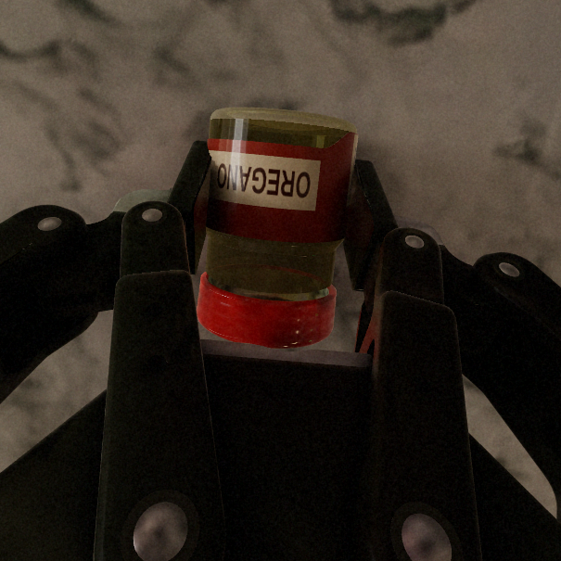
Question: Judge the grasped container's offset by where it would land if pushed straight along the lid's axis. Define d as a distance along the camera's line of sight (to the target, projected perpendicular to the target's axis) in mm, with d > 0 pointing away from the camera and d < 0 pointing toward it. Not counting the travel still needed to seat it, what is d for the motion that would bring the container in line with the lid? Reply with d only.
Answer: 2.1
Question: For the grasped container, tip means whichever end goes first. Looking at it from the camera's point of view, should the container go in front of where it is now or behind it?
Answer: behind
